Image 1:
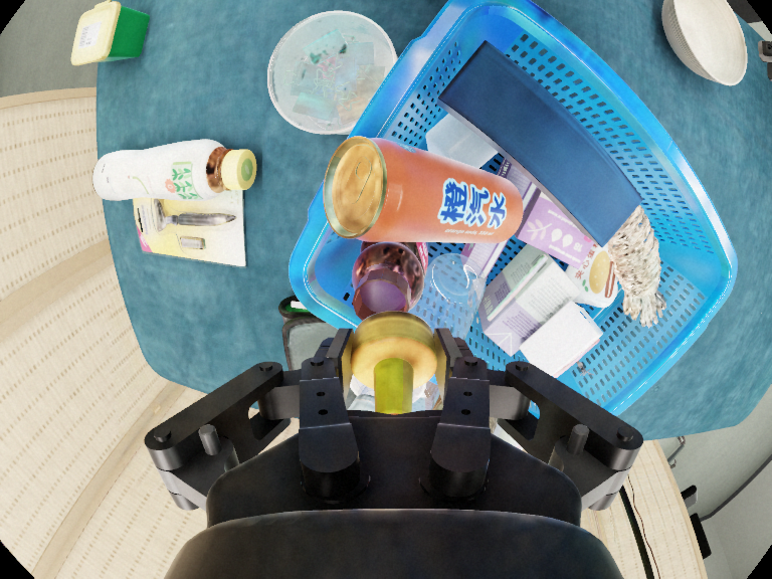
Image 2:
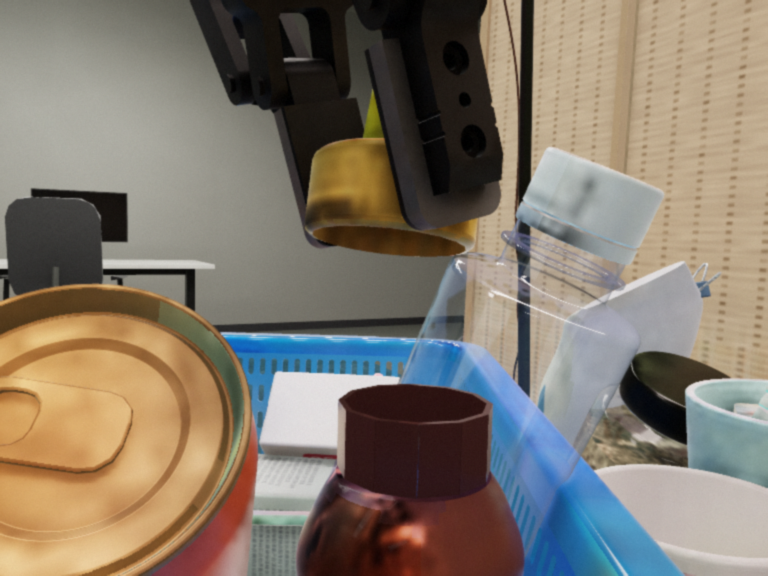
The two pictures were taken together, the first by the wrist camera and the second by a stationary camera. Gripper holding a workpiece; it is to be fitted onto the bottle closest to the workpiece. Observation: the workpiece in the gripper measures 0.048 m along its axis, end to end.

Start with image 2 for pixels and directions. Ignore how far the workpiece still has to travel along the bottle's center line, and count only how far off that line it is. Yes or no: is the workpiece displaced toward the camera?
No
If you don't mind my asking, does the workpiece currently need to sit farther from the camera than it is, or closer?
closer
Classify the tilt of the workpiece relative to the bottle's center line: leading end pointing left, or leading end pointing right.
Left
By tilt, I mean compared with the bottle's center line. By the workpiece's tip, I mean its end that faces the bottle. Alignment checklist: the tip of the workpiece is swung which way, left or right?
left
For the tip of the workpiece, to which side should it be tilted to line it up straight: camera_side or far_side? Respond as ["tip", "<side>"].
["tip", "far_side"]
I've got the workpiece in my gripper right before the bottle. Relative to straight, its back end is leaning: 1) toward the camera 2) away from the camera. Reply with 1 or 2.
2
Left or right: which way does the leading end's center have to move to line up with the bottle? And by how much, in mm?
7.2 mm right
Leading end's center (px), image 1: (393, 339)
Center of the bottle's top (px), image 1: (380, 304)
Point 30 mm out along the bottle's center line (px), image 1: (372, 332)
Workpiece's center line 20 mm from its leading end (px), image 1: (393, 370)
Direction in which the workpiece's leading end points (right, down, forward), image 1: [0.02, -0.59, 0.81]
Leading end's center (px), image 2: (388, 242)
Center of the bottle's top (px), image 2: (415, 401)
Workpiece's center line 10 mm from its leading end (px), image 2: (393, 202)
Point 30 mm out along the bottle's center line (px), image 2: (419, 270)
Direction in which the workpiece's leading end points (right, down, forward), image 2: [-0.11, 0.99, -0.10]
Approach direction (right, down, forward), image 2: [-0.02, 1.00, 0.08]
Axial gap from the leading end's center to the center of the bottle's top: 36.0 mm
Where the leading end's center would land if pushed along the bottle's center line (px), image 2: (385, 390)
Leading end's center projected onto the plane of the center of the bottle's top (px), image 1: (399, 304)
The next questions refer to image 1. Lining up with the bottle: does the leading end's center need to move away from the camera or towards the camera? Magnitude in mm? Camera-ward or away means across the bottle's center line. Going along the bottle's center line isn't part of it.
3.1 mm away
